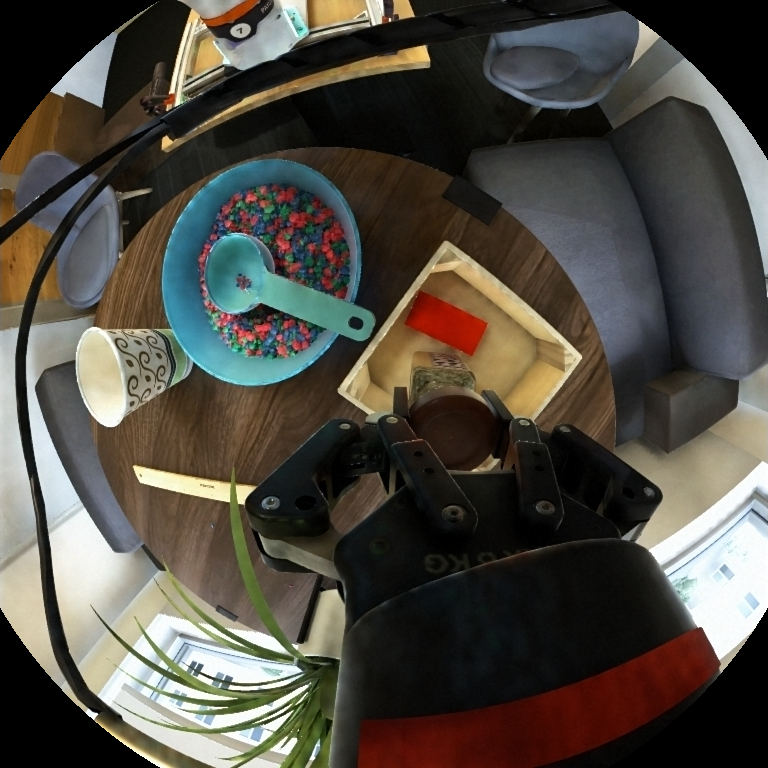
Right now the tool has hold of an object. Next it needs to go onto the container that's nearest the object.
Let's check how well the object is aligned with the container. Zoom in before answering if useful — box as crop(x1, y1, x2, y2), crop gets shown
crop(370, 330, 530, 490)
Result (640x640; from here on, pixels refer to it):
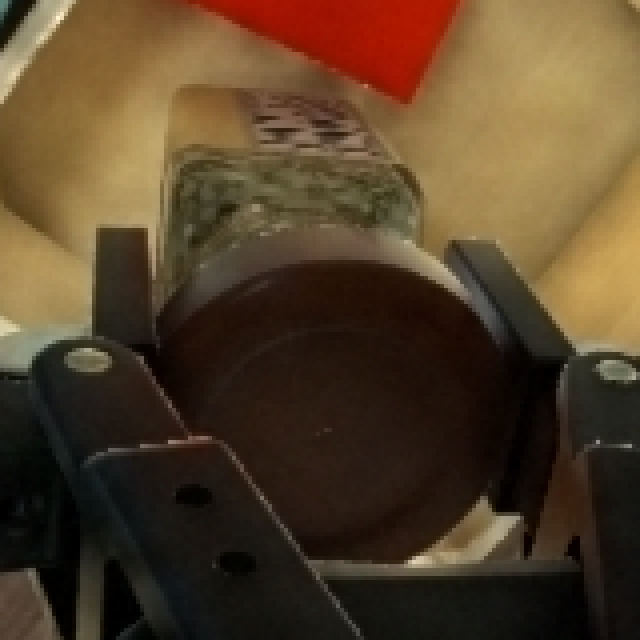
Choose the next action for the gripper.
Swing the object's tail end 7 degrees to the near side, pivoting on its leading end. Move the object 2.0 mm to the far side. Then push it straight on.
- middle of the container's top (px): (298, 346)
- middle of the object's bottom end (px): (314, 392)
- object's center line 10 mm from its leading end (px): (325, 434)
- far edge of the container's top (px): (328, 460)
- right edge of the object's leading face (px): (488, 342)
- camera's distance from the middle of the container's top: 17.3 cm
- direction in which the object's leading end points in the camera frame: [0.06, -0.36, 0.93]
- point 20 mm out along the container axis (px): (313, 402)
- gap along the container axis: 21.7 mm
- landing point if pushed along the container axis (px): (298, 332)
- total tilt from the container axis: 7 degrees
